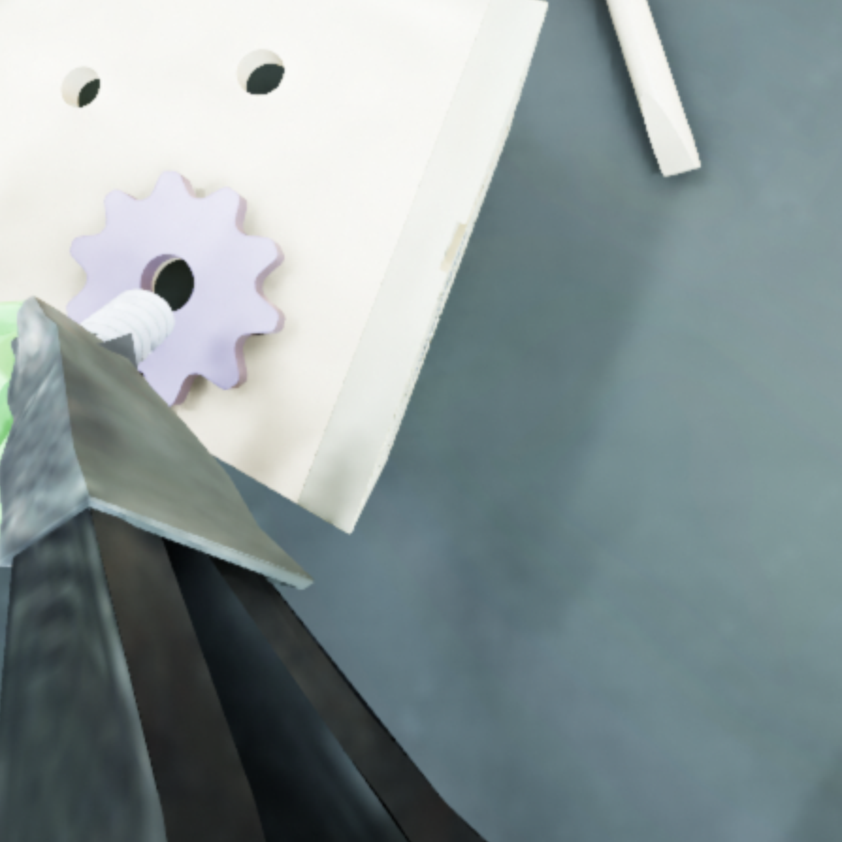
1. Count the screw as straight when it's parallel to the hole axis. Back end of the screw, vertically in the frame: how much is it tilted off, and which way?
21°, down
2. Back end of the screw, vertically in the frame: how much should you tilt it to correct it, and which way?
21°, up
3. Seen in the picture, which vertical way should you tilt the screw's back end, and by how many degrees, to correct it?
Up, 21°
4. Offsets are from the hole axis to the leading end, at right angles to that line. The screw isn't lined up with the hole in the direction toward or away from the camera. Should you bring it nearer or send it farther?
Farther
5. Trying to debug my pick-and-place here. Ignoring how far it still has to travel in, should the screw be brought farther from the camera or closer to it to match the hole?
Farther
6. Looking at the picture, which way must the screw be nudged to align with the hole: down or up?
Up
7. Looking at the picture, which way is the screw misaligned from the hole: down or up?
Down
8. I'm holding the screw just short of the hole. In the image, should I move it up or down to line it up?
up
